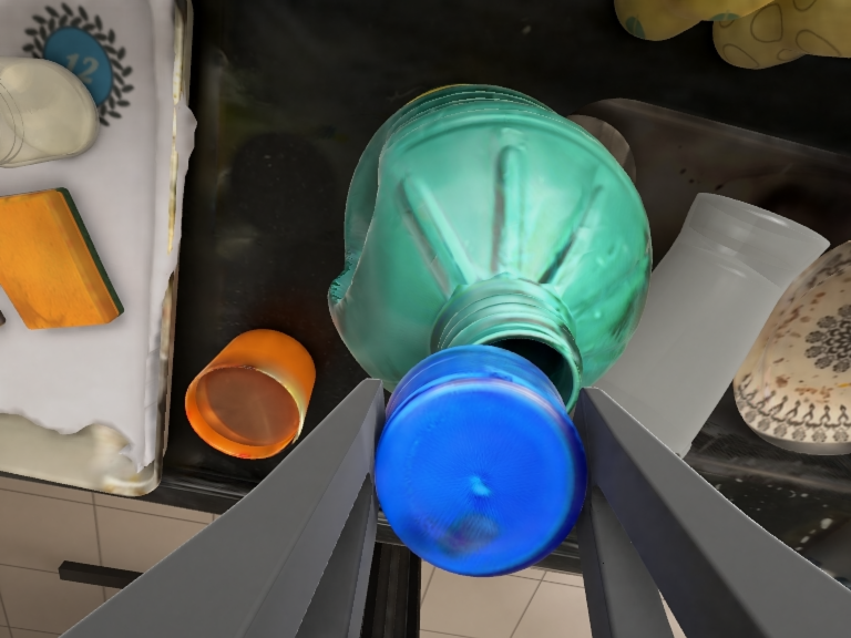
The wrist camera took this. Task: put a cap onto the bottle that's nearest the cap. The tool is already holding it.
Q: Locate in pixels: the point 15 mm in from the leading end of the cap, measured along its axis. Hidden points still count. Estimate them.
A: [478, 466]

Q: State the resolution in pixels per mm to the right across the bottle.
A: 4.9

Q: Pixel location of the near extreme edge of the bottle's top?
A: [505, 333]

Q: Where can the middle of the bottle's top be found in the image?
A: [514, 391]

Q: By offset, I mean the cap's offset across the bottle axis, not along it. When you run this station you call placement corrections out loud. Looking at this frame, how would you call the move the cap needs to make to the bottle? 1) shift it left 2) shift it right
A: 2

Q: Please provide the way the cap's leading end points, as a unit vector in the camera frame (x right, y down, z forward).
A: [0.06, -0.10, 0.99]

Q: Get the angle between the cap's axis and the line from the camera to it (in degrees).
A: 19°

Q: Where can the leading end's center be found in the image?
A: [474, 433]

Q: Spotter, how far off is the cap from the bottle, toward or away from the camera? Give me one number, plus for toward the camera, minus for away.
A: -1.6 mm

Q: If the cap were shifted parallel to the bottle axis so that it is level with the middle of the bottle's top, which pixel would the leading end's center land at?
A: [471, 404]

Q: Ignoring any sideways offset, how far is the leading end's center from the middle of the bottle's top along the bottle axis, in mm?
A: 9.1 mm

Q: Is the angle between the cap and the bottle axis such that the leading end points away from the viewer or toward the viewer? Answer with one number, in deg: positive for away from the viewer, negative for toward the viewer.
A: 21

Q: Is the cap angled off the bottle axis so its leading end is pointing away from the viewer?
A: yes
